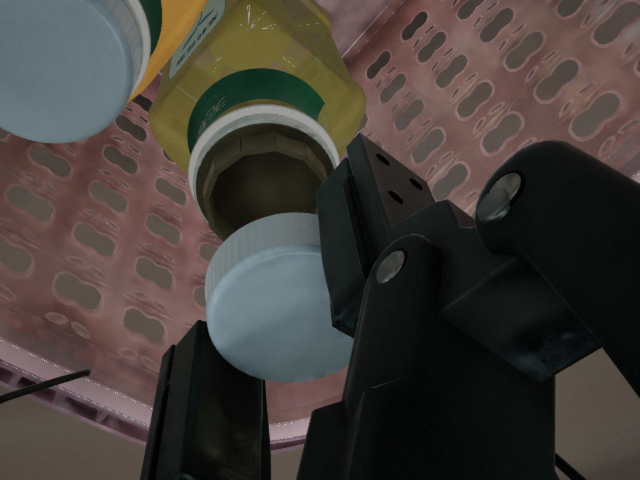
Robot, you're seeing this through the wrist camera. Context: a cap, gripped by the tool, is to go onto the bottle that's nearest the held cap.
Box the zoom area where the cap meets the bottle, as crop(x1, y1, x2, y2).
crop(140, 70, 450, 380)
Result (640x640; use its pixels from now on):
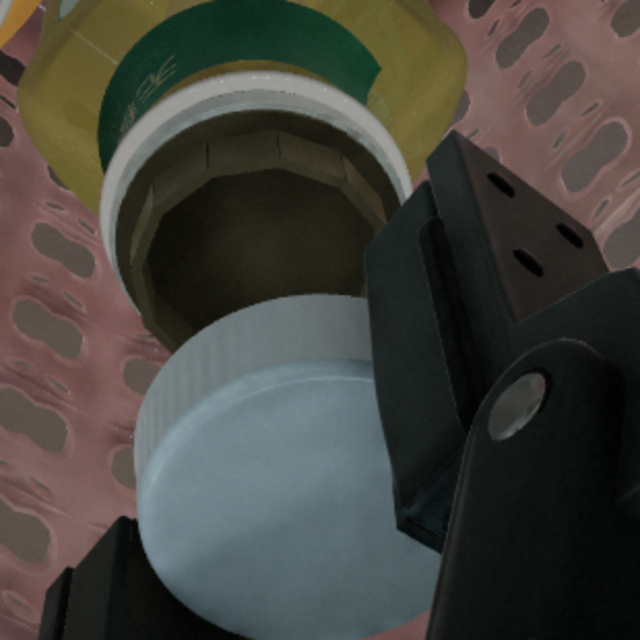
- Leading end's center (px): (312, 443)
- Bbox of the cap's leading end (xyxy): [134, 292, 485, 576]
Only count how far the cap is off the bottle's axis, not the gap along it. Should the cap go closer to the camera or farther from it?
Closer
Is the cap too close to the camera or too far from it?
Too far
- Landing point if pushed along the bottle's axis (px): (293, 305)
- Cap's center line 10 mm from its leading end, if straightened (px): (320, 501)
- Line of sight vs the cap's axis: 37°
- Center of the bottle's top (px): (264, 279)
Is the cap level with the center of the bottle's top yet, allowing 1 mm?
No
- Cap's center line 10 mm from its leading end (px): (320, 501)
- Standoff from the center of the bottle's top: 29 mm
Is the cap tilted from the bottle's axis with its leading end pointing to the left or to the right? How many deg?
0°
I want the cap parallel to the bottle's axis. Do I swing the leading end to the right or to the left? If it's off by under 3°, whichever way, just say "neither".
neither
